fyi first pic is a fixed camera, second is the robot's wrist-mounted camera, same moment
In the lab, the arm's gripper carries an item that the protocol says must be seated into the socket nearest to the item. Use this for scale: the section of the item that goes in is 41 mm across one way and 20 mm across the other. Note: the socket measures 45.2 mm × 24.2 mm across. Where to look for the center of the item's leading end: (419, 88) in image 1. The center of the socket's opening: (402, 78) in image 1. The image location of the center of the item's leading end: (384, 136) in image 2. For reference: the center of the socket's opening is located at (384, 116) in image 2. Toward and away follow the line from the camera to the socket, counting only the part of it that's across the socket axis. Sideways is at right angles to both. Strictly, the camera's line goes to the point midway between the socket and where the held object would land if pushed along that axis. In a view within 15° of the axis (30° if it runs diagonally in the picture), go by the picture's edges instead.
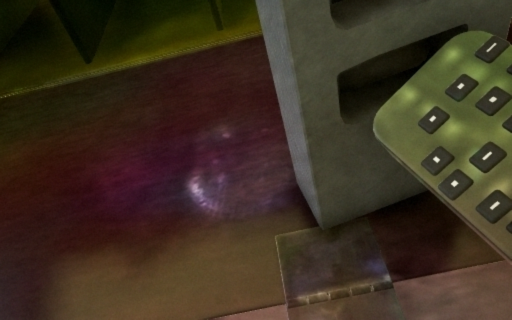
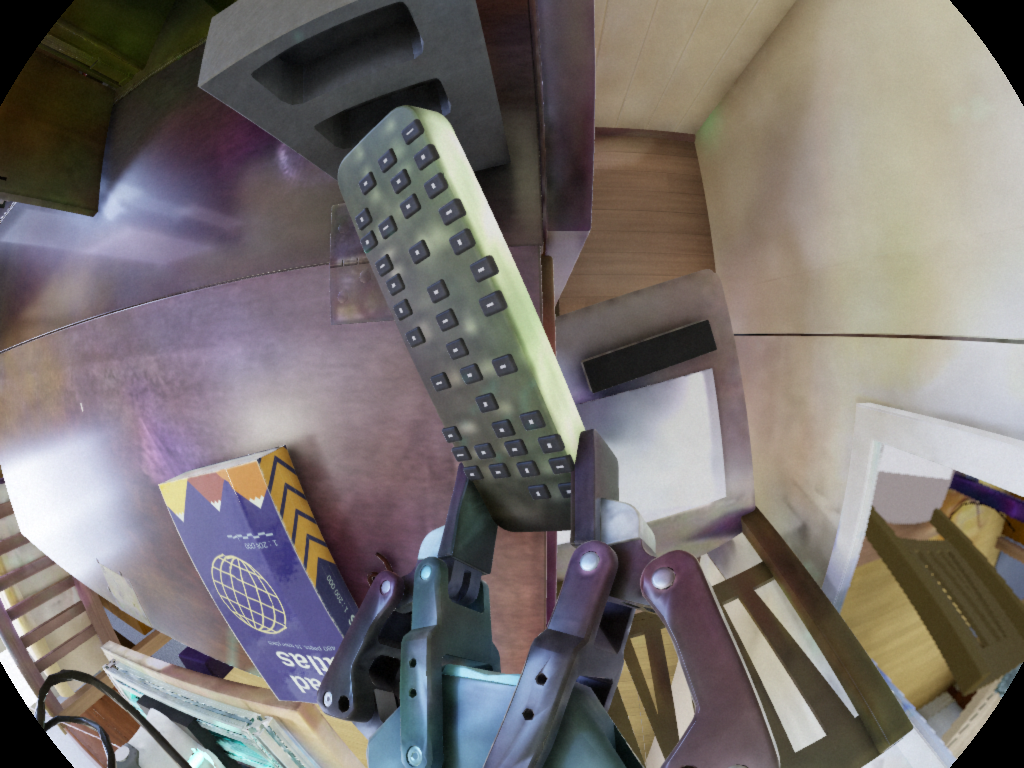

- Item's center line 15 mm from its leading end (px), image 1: (457, 115)
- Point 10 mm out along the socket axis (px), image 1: (419, 93)
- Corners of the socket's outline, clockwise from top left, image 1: (336, 70), (469, 21), (459, 85), (341, 129)
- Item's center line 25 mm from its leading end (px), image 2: (410, 197)
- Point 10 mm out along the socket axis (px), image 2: (387, 139)
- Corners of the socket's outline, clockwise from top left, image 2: (310, 125), (438, 76), (454, 113), (341, 152)
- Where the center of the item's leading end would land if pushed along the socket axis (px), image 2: (381, 113)
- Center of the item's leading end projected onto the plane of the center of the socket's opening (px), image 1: (401, 72)

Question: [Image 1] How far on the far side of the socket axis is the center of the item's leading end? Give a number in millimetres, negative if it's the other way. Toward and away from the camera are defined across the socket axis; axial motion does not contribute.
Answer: -2

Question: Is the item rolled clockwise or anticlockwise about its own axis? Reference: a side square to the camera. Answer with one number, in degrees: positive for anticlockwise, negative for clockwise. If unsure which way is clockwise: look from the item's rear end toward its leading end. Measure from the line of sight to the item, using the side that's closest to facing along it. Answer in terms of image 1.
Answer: -12.5

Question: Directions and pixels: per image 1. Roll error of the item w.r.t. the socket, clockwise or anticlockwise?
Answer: Anticlockwise

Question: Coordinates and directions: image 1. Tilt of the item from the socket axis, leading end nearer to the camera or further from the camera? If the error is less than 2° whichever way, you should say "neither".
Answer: Nearer

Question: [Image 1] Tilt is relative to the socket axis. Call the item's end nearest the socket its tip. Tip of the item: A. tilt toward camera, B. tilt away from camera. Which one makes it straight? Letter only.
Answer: B
